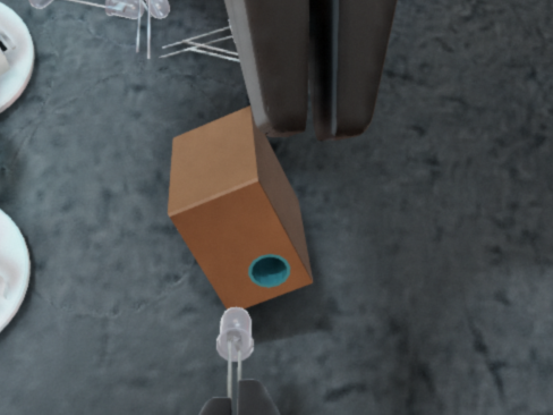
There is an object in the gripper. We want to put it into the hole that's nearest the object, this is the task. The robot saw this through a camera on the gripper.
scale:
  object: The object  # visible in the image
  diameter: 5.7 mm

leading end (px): [236, 313]
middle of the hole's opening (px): [269, 271]
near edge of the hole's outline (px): [268, 256]
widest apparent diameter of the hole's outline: 35 px
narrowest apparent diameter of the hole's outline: 27 px
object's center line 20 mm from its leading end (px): [232, 397]
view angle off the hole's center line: 39.4°
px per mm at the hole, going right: 5.6
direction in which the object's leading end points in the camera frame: [0.01, -0.38, 0.93]
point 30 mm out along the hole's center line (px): [283, 401]
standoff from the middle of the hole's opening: 14.5 mm
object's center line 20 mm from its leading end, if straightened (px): [241, 412]
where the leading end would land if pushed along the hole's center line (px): [233, 257]
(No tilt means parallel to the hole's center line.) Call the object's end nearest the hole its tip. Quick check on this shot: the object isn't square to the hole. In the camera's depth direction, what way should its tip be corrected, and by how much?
Toward the camera, 8.0°
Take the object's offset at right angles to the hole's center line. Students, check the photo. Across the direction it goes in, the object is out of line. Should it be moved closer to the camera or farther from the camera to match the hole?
Farther
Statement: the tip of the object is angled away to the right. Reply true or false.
true
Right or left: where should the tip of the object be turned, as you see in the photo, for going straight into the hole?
left
